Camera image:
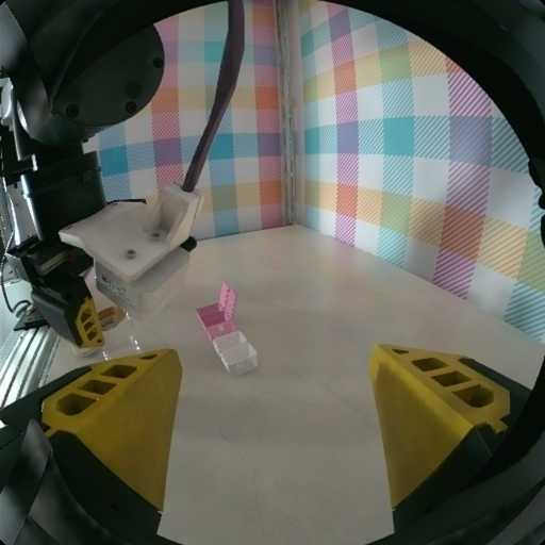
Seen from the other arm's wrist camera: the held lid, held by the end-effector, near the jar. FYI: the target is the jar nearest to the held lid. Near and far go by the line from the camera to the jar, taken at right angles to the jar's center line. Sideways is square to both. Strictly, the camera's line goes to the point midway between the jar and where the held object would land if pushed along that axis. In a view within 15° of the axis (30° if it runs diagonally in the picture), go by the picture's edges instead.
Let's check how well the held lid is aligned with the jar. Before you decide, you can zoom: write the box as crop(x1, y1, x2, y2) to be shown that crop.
crop(70, 280, 180, 390)
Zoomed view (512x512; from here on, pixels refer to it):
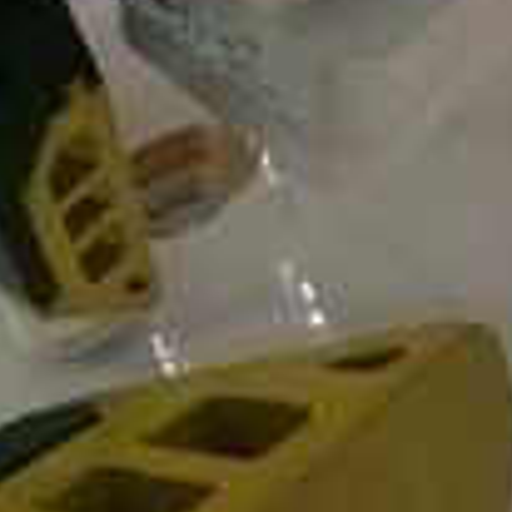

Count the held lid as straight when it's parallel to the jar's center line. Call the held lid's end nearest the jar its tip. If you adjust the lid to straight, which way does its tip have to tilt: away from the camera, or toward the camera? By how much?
Toward the camera, 5.0 degrees

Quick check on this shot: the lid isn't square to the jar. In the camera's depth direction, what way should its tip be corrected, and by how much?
Toward the camera, 5.0°

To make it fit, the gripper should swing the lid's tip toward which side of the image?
Left

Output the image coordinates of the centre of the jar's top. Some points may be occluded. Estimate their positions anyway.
(225,300)

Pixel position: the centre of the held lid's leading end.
(205,235)

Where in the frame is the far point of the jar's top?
(208,260)

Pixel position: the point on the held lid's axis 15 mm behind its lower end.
(177,175)

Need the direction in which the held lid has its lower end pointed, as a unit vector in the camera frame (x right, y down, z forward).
[0.03, 0.86, 0.51]

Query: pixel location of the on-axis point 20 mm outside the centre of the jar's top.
(191,218)

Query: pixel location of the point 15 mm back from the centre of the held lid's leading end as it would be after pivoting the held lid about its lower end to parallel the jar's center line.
(180,170)

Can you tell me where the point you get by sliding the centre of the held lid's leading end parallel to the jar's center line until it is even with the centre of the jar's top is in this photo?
(232,300)
